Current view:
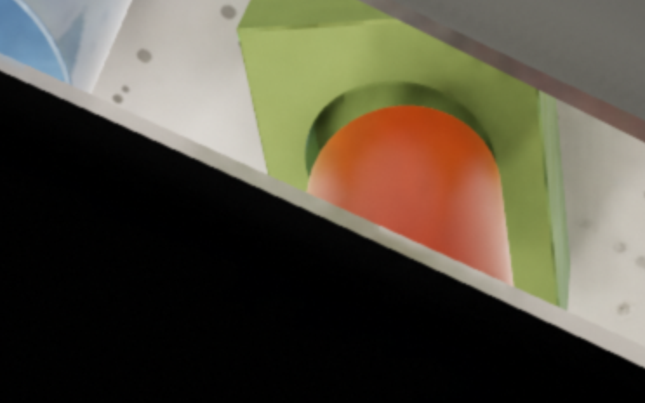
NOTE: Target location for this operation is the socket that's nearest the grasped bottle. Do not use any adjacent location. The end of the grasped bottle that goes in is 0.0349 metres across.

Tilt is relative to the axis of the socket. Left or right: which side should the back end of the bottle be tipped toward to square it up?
Left
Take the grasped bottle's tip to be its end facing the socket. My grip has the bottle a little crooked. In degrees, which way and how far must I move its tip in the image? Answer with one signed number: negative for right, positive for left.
-8.4°
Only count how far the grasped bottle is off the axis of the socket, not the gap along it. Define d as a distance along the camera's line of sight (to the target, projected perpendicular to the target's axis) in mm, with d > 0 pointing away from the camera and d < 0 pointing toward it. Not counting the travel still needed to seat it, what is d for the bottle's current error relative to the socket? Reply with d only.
-3
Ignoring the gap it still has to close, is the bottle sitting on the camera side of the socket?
Yes
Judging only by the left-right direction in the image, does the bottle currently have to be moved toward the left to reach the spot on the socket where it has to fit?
Yes
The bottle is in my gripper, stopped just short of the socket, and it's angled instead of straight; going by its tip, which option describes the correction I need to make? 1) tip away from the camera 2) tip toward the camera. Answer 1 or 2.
2
